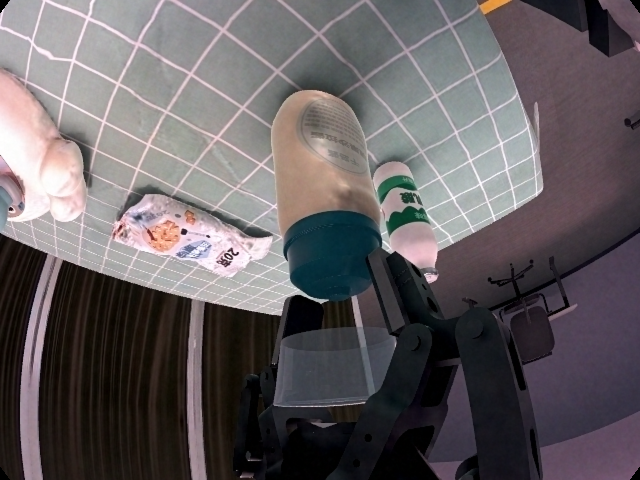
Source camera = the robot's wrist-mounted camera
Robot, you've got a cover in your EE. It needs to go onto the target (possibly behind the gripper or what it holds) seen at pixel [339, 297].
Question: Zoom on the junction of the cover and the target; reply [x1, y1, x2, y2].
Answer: [220, 230, 410, 420]
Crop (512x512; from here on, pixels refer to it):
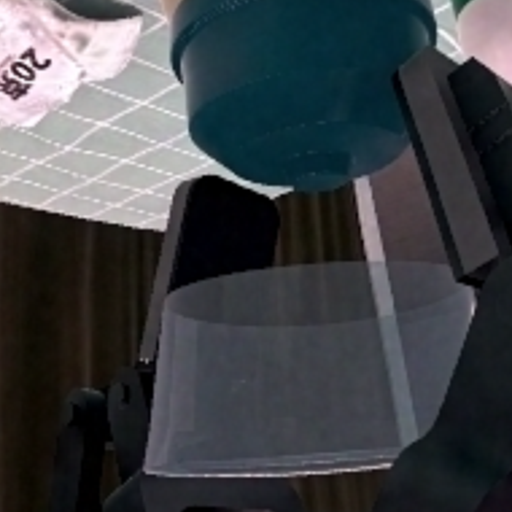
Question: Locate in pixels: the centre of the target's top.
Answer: [320, 182]
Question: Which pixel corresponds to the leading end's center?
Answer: [317, 300]
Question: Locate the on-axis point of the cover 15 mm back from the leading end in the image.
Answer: [324, 393]
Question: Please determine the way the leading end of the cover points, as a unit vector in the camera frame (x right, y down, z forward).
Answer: [-0.05, -0.84, 0.55]
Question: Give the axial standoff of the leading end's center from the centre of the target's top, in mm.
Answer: 20
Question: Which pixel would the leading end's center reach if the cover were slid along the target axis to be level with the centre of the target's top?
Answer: [304, 184]
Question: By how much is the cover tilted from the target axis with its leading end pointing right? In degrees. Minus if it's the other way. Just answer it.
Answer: 2
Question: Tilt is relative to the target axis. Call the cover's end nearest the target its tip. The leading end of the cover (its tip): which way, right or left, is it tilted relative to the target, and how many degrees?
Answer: Right, 2°
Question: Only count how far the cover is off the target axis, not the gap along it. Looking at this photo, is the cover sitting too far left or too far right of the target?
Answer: It's sitting too far left.
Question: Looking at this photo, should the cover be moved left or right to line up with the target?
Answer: It should be moved right.
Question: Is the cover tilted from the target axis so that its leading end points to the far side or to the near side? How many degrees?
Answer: 2° to the far side
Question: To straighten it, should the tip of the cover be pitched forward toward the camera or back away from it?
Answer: The tip should be pitched forward toward the camera.
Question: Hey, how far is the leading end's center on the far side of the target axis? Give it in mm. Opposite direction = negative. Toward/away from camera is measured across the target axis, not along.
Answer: 0
